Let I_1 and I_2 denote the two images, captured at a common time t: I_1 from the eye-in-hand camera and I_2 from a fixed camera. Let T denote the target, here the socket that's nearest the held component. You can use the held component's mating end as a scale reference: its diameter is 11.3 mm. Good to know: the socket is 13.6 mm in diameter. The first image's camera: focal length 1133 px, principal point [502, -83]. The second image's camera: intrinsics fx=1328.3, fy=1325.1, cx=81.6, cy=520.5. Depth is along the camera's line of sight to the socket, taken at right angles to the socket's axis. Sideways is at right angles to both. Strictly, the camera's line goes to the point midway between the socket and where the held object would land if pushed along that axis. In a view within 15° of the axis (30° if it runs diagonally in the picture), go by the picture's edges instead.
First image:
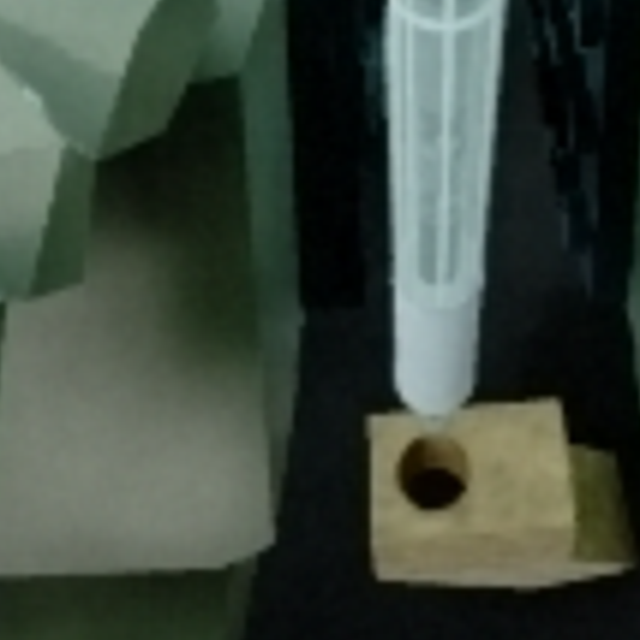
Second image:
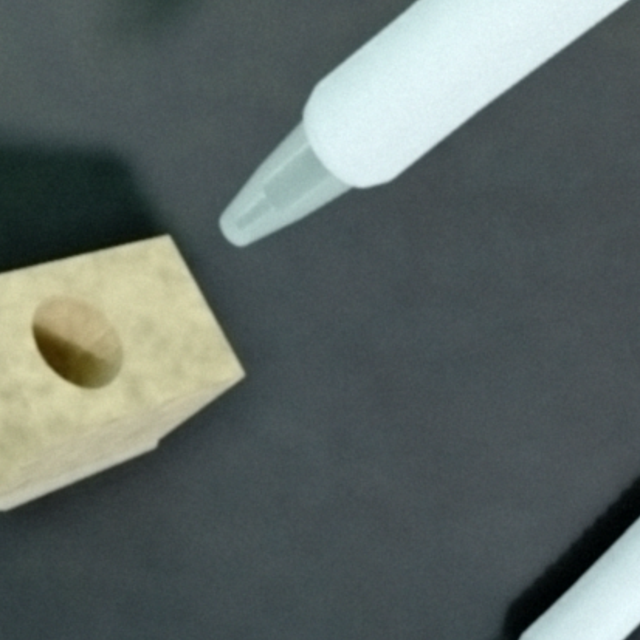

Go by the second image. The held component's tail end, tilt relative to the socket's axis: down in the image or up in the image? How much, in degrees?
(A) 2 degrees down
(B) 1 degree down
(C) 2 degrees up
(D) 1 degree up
A
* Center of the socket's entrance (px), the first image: [433, 471]
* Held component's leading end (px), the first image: [434, 420]
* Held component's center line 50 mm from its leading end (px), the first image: [437, 284]
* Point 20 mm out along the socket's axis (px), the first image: [432, 429]
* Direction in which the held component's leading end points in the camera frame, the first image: [-0.05, 0.69, 0.72]
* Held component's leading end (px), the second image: [235, 228]
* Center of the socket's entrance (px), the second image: [78, 341]
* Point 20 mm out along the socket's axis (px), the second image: [167, 259]
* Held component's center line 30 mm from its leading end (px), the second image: [440, 62]
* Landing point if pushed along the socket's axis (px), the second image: [89, 357]
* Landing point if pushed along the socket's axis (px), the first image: [436, 485]

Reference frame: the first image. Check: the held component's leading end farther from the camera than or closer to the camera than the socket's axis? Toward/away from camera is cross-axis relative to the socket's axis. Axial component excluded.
Closer

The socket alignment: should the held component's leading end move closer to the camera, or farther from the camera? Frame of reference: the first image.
Farther
